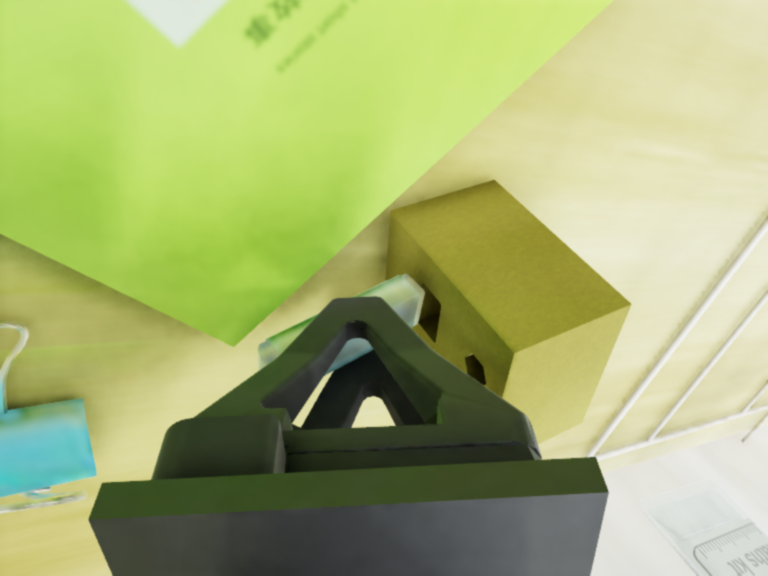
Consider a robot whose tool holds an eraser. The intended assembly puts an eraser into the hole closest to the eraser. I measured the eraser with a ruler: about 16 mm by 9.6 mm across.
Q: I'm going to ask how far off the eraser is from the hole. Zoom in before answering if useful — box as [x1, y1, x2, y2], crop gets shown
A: [340, 210, 500, 370]
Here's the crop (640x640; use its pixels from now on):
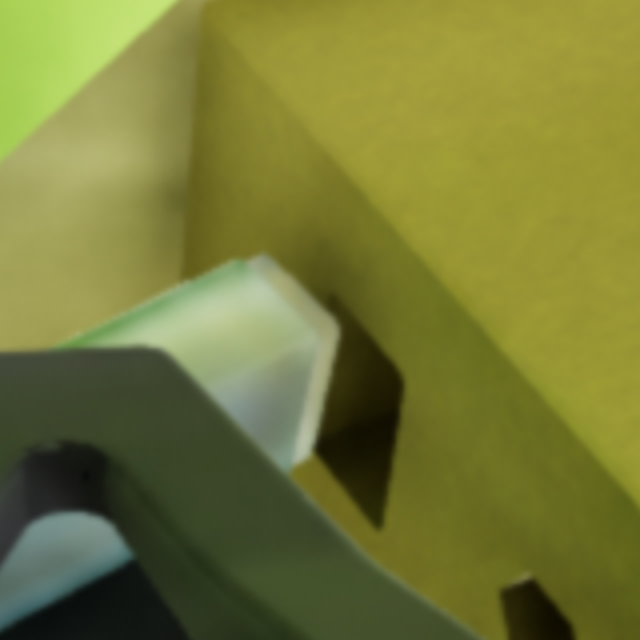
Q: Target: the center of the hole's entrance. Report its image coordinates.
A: (355, 413)
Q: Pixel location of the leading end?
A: (293, 353)
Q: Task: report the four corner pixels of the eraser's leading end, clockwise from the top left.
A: (269, 244), (348, 321), (317, 458), (243, 382)
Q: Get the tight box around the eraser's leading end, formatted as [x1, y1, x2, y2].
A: [243, 244, 348, 458]
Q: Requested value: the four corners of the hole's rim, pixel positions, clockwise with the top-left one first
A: (329, 286), (405, 377), (381, 537), (309, 446)
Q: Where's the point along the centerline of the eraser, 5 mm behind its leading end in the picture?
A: (241, 379)
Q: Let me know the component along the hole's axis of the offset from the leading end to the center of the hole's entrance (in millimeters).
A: 2 mm
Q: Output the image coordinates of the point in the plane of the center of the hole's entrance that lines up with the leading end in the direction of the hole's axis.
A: (317, 344)
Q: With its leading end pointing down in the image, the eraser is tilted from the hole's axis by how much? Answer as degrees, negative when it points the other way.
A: -6.4
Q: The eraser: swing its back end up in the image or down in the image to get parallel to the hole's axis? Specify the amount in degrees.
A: Up, 6.4°
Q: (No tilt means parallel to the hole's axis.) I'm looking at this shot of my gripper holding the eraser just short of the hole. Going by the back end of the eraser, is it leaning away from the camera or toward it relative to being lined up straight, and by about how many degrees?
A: Toward the camera, 6.5°
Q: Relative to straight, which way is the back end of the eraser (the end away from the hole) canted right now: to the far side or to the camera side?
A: Camera side
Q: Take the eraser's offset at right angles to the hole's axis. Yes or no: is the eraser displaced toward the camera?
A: No
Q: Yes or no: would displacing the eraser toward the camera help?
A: Yes
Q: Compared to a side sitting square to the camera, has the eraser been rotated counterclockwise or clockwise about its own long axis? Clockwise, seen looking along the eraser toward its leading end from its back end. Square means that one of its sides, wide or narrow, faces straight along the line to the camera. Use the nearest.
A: Counterclockwise
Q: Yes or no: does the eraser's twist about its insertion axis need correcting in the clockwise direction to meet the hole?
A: No
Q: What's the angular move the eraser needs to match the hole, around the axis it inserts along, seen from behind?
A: 4.1 degrees counterclockwise
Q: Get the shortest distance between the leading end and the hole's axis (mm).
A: 6 mm
